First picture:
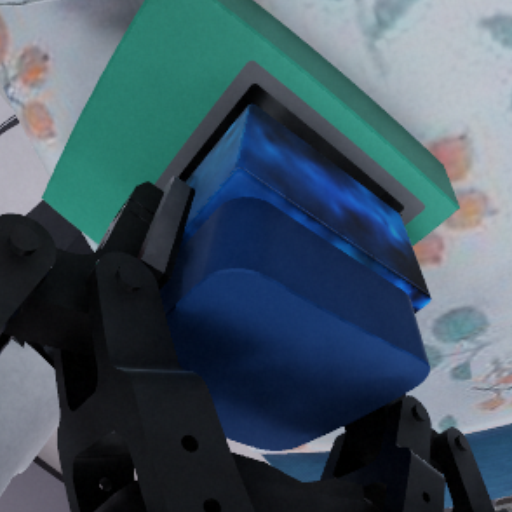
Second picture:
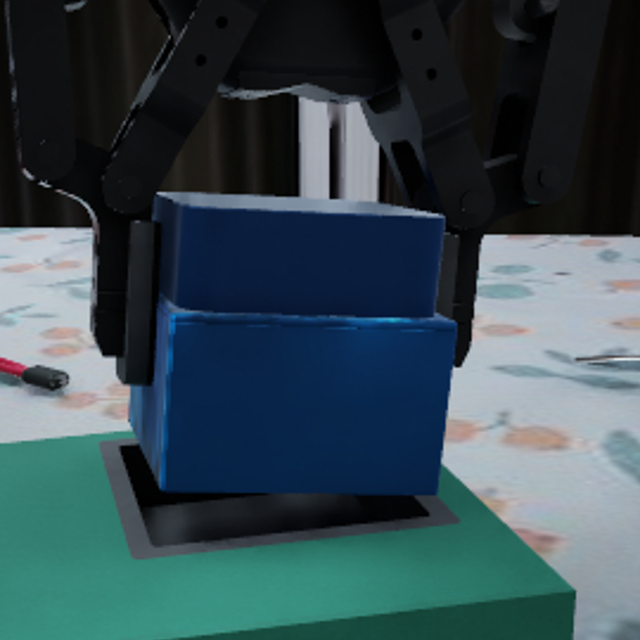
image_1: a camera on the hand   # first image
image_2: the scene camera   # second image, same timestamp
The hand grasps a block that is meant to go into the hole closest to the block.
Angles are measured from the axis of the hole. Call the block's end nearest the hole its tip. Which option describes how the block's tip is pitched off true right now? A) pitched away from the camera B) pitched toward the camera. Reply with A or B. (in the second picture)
B

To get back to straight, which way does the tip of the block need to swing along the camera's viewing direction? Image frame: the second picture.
Away from the camera

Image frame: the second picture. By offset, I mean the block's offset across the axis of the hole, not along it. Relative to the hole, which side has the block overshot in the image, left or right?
Right

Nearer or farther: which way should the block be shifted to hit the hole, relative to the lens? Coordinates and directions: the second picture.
Farther

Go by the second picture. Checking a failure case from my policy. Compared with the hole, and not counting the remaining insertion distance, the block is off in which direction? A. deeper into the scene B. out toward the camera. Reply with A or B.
B

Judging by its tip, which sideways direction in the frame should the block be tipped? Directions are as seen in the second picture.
Right

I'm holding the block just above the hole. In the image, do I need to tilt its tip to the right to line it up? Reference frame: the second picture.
Yes
